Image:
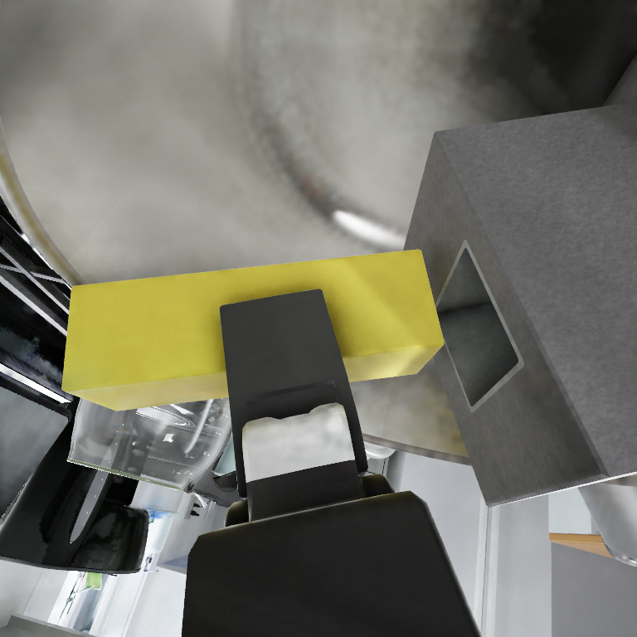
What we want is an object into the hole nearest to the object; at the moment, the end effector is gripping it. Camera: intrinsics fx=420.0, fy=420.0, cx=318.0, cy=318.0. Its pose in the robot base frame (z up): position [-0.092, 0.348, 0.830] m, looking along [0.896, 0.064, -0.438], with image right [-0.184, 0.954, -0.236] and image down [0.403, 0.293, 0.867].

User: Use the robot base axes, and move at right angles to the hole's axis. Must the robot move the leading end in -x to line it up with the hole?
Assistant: yes
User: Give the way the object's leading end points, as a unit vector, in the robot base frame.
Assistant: [-0.18, 0.92, -0.36]
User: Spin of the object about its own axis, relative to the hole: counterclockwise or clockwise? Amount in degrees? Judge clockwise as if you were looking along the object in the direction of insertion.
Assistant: clockwise, 7 degrees
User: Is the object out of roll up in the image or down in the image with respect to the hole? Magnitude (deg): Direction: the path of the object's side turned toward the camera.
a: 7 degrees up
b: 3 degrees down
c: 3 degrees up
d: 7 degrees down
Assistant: d
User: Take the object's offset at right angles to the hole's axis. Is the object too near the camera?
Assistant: No
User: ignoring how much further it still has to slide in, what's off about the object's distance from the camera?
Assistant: it's too far
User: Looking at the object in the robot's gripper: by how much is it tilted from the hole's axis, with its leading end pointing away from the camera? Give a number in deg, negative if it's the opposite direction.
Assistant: -1
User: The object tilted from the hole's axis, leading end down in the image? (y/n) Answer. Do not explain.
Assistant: yes
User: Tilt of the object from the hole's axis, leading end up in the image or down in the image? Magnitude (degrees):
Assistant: down, 4 degrees
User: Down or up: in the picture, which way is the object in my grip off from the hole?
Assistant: up
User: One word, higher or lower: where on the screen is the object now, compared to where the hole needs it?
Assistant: higher
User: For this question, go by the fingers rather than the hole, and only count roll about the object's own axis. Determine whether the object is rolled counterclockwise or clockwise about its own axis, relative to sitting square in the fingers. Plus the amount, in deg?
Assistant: clockwise, 7 degrees
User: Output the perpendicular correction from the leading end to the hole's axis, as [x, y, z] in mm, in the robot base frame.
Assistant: [-3.1, 2.8, 7.1]
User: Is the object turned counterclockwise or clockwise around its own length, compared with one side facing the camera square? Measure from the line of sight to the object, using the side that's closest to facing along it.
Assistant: counterclockwise
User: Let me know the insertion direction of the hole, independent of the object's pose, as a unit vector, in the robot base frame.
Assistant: [-0.18, 0.89, -0.42]
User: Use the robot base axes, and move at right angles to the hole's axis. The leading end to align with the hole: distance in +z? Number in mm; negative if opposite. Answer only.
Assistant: 7.1
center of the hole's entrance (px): (468,332)
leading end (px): (419,315)
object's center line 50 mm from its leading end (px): (220,338)
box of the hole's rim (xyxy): [434, 245, 519, 407]
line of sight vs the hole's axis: 66 degrees
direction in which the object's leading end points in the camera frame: [0.99, -0.11, 0.06]
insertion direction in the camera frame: [0.98, -0.18, 0.08]
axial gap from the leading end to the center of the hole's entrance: 9.3 mm
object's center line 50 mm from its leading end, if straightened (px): (221,352)
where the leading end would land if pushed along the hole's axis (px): (454,309)
